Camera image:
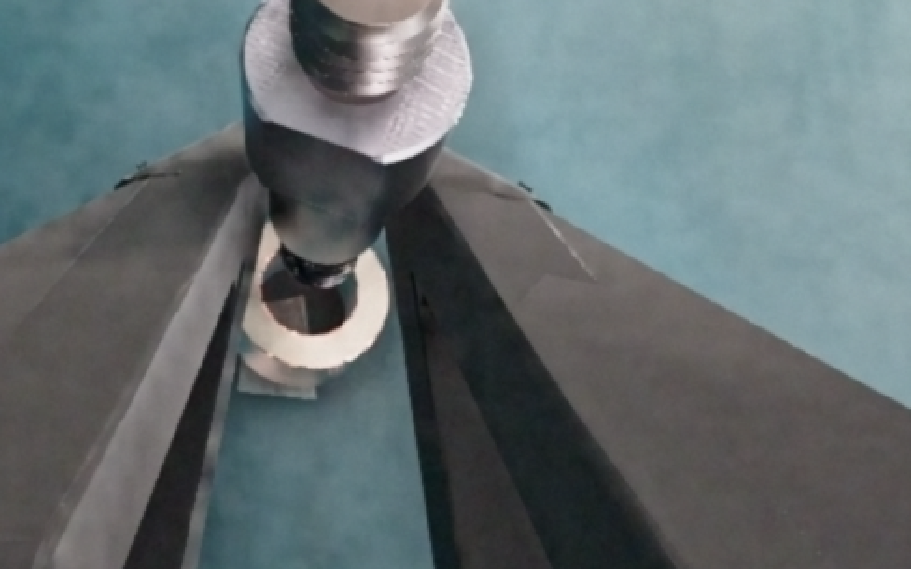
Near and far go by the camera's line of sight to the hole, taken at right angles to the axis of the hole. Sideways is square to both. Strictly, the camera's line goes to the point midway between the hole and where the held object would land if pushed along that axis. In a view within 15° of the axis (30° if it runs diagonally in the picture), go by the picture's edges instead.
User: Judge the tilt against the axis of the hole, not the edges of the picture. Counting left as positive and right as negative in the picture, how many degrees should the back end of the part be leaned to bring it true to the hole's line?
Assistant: -3.3°

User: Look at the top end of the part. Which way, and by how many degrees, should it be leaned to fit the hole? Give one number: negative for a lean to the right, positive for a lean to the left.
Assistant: -3.3°

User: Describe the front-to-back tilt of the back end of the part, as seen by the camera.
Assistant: Leaning toward the camera

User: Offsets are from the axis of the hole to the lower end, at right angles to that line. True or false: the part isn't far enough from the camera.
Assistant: False

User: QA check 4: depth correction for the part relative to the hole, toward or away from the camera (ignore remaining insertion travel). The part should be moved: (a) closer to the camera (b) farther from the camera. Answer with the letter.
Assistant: a
